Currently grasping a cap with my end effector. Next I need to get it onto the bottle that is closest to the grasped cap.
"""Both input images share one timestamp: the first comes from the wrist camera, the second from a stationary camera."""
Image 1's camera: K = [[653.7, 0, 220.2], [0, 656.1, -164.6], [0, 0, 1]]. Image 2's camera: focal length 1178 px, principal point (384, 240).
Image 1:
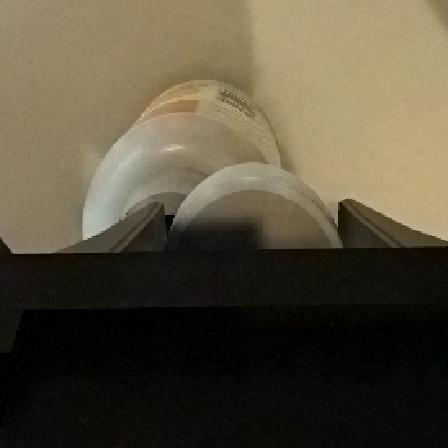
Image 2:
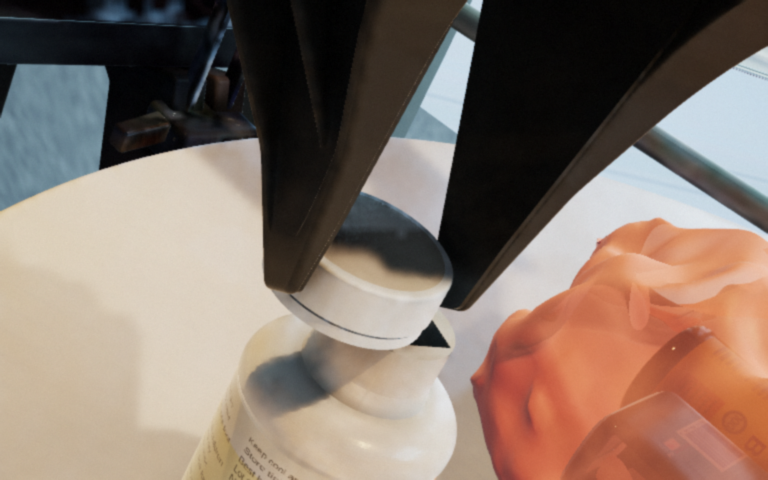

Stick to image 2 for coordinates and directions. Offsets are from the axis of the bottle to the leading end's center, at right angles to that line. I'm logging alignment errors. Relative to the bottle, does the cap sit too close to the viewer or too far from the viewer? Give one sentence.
It sits too close to the viewer.
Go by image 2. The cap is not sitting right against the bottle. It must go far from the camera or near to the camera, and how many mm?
Far from the camera, by 16.2 mm.
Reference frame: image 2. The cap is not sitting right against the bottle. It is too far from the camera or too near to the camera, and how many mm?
Too near to the camera, by 16.2 mm.
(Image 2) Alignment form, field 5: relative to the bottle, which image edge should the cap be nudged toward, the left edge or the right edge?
Right edge
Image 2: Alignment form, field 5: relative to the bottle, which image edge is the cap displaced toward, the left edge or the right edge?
Left edge
